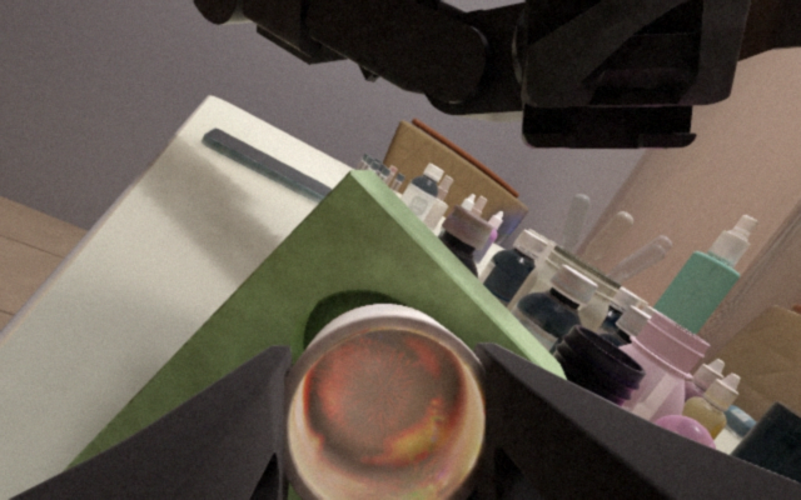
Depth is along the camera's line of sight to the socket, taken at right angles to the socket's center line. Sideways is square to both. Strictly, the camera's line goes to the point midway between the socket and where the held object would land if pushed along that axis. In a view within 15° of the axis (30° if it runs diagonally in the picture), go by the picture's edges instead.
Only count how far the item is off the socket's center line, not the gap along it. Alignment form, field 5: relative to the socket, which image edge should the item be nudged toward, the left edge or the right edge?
Left edge

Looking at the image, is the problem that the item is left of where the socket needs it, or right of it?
It's right of it.

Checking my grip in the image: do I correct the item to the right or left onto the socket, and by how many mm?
Left, 5.2 mm

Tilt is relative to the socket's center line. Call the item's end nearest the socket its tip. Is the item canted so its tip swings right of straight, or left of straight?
Left

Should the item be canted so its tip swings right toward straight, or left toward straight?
Right

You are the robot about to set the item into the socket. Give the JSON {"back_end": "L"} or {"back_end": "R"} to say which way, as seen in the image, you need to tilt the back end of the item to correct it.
{"back_end": "L"}

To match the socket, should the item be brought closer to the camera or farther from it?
Farther

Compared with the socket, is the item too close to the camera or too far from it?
Too close

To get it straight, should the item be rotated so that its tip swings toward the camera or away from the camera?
Toward the camera

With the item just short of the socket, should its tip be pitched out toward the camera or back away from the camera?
Out toward the camera
